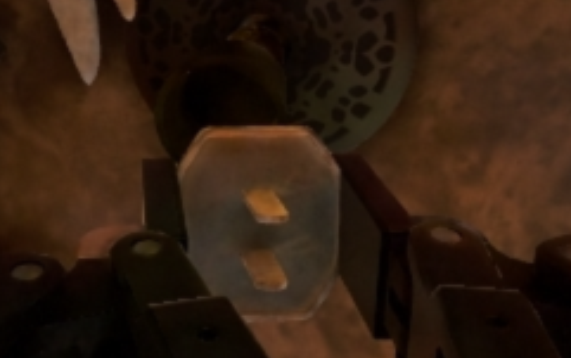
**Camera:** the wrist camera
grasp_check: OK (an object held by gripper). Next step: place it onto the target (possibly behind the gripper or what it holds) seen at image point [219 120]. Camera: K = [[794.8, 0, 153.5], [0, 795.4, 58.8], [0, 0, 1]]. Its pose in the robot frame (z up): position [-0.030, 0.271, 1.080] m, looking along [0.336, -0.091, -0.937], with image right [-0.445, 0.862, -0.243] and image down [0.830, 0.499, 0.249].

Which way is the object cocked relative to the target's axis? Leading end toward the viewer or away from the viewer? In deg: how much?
14 degrees away
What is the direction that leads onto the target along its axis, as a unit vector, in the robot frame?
[0.00, 0.00, -1.00]
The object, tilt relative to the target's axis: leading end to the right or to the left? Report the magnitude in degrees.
13 degrees left
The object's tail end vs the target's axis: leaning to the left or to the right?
right
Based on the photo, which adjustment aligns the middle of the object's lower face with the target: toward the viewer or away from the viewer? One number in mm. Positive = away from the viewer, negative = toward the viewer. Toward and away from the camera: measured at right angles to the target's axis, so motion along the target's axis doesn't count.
-11.6
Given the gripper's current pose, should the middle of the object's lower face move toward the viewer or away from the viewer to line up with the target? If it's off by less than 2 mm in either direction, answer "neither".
toward
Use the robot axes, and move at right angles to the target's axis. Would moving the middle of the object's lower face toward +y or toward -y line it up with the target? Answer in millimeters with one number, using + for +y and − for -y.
-16.4
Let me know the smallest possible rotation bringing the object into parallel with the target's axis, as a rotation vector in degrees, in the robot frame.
[11, 16, 0]
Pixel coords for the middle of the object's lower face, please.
(255, 221)
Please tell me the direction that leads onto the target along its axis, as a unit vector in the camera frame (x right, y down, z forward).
[0.24, -0.25, 0.94]
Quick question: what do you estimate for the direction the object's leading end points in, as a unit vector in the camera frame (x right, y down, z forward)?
[-0.05, -0.11, 0.99]
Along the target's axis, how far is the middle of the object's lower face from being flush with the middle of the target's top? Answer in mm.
15.8 mm
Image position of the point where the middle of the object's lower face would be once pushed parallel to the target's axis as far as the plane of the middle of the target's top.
(263, 190)
